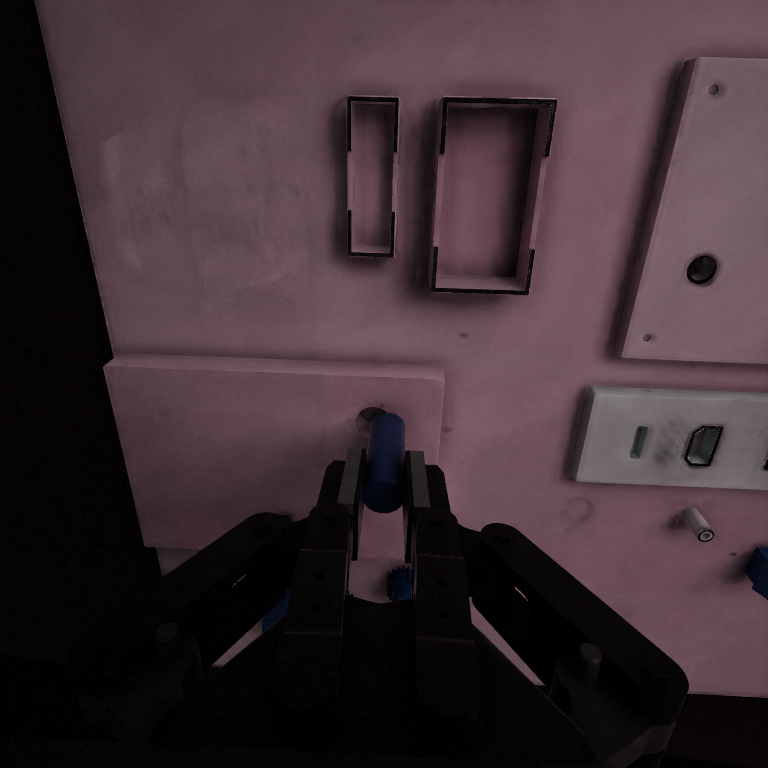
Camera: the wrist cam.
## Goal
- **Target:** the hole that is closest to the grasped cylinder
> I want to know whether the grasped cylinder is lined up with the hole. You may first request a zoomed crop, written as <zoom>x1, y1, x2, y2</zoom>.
<zoom>320, 370, 450, 500</zoom>
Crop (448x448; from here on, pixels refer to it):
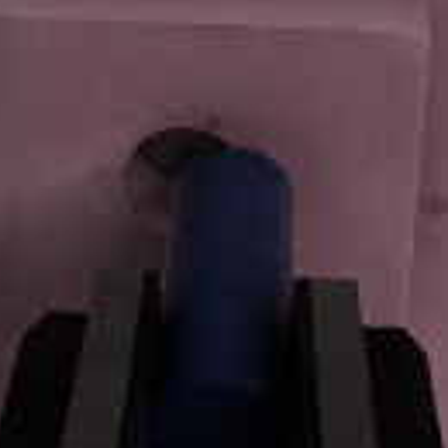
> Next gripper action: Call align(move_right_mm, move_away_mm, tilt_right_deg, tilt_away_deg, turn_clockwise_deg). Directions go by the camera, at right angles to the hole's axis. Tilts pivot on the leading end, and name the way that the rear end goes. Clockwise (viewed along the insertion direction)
align(-6.6, 1.8, 0, 0, 0)
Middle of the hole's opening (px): (183, 183)
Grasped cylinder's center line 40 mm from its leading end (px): (221, 387)
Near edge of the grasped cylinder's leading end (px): (239, 144)
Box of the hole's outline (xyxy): [122, 129, 245, 236]
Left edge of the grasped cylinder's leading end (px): (173, 191)
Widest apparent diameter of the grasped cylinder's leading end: 121 px
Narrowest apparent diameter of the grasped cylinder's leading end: 104 px
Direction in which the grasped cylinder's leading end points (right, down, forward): [0.04, -0.43, 0.90]
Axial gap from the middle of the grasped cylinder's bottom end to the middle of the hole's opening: 5.3 mm
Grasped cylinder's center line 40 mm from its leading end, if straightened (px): (221, 388)
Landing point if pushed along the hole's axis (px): (235, 176)
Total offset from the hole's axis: 6.9 mm
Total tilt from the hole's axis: 0.3°
